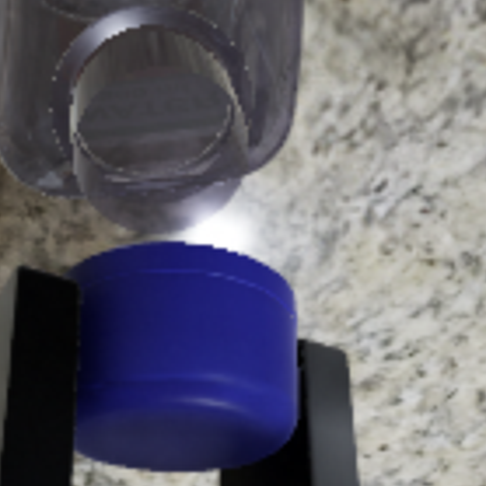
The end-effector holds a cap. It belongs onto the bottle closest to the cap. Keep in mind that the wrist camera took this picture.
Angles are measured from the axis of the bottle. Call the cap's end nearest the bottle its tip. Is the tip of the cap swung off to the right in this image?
Yes.
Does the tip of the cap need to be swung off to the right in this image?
No.
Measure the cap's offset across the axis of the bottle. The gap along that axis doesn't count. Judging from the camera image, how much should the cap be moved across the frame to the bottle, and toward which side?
2.1 mm toward the right
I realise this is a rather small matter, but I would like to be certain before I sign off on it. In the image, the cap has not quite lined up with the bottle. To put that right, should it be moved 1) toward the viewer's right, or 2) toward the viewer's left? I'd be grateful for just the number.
1
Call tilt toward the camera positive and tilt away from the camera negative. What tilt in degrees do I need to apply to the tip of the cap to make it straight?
-22°
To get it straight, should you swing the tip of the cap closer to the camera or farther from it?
farther
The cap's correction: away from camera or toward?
Toward the camera.
